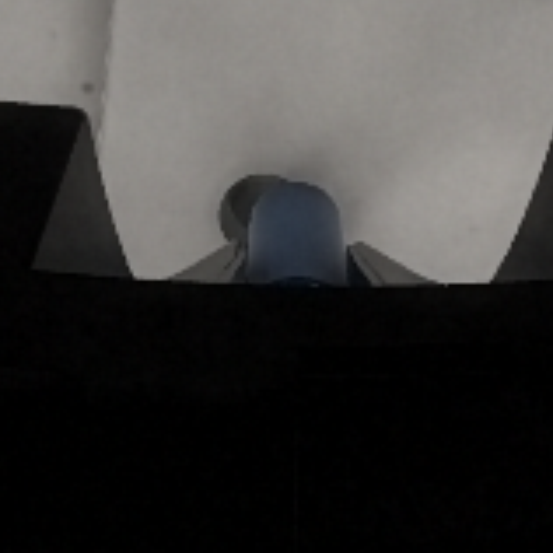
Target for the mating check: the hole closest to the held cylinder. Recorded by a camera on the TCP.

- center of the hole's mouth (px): (264, 217)
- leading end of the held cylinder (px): (295, 222)
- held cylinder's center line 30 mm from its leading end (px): (296, 280)
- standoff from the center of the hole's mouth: 2.0 mm
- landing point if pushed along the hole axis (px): (296, 219)

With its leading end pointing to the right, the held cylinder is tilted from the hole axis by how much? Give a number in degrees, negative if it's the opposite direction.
-4
